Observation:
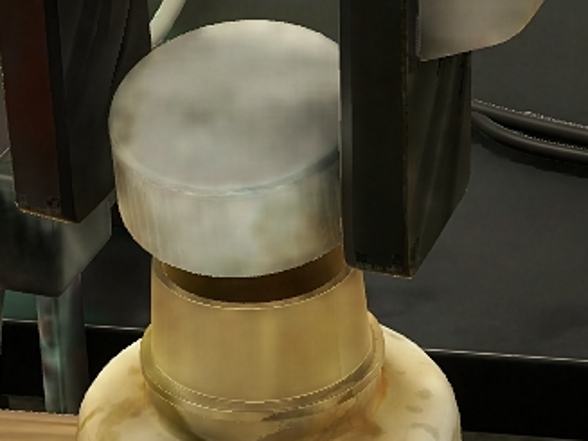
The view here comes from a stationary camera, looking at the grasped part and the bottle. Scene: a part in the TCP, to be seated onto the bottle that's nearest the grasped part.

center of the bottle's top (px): (255, 252)
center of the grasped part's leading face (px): (249, 185)
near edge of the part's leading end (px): (258, 279)
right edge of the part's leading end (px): (382, 169)
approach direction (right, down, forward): [0.10, 0.90, 0.42]
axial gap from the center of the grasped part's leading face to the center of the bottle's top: 9.2 mm
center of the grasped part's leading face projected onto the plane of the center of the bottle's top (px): (255, 261)
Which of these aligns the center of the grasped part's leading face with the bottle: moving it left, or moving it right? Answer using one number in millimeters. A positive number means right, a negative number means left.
+0.1
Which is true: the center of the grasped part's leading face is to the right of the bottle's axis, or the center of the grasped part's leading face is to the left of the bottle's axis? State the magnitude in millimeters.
left, 0.1 mm
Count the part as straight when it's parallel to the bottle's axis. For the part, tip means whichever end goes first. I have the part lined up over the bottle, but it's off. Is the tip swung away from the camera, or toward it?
Away from the camera.
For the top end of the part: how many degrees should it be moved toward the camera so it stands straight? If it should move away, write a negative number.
-15°
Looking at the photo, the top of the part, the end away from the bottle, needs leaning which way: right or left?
right
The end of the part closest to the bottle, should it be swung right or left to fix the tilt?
It should be swung left.
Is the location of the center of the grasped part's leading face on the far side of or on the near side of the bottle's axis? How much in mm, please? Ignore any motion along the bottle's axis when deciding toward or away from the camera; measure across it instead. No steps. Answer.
near side, 1.8 mm
